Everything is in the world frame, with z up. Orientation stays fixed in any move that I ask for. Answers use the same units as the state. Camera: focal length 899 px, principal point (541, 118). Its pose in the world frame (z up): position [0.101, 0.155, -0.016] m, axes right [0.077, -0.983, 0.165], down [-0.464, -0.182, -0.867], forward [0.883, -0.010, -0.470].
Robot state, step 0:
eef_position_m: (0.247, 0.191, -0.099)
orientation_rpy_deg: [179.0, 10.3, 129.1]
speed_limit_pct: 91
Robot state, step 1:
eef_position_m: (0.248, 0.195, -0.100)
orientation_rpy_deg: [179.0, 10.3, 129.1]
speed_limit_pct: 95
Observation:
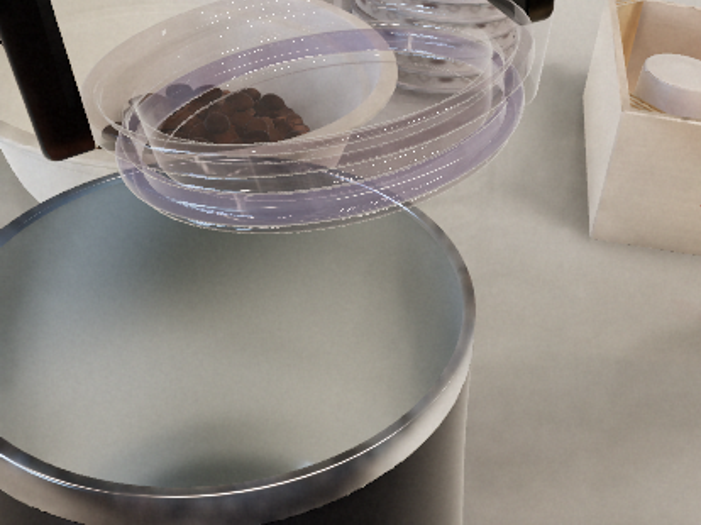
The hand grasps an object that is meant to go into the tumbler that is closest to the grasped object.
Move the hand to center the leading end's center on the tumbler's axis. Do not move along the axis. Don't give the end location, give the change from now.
(-0.035, 0.006, 0.000)
